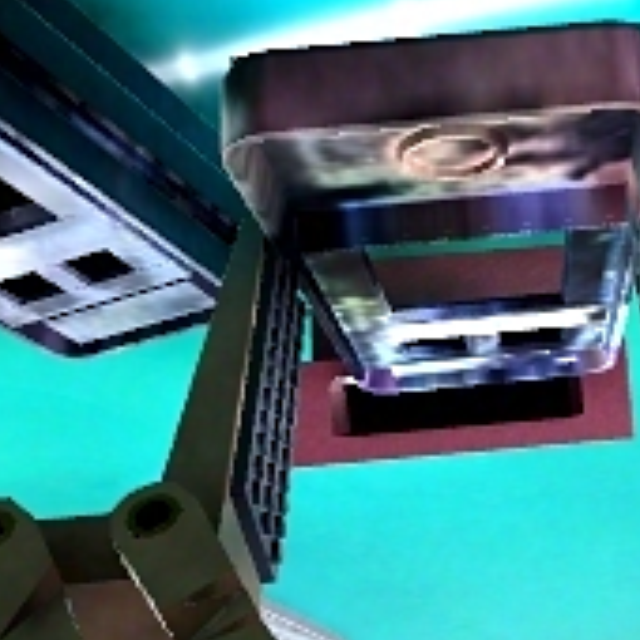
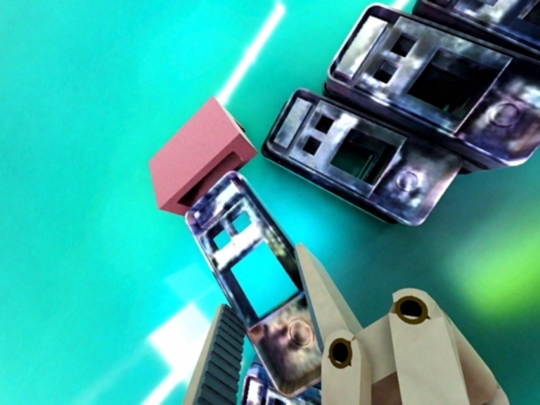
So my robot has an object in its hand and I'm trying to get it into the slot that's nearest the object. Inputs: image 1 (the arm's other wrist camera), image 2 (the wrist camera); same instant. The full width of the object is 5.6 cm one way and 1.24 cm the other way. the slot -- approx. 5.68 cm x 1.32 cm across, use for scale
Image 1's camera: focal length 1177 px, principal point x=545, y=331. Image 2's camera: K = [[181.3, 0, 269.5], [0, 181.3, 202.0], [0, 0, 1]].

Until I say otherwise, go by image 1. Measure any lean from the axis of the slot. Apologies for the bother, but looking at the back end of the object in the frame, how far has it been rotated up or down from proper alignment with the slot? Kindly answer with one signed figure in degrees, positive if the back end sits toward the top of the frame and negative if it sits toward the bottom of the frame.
+12°
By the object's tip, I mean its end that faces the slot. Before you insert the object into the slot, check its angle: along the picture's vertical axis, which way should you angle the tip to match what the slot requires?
Up
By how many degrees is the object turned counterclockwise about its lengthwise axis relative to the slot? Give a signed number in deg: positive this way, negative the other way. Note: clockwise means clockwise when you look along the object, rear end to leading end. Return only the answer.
0
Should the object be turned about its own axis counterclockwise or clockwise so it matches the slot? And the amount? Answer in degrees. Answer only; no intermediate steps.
0 deg
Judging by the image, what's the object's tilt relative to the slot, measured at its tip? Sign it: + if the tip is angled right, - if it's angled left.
3°
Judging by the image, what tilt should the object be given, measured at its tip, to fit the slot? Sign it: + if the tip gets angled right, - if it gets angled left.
-3°
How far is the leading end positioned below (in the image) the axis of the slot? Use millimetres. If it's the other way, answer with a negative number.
-9
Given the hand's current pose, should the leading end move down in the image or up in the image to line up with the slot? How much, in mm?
down, 9 mm
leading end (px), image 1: x=487, y=357
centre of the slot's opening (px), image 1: x=457, y=398
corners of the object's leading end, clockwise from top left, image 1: x=375, y=343, x=593, y=322, x=599, y=372, x=378, y=393
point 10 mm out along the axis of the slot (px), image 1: x=456, y=397
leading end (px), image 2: x=211, y=193
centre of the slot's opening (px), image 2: x=209, y=181
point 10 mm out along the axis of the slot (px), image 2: x=214, y=190
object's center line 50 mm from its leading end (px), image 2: x=246, y=247
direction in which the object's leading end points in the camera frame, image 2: [-0.57, -0.75, 0.32]
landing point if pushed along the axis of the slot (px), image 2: x=211, y=191
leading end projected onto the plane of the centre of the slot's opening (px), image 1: x=487, y=358
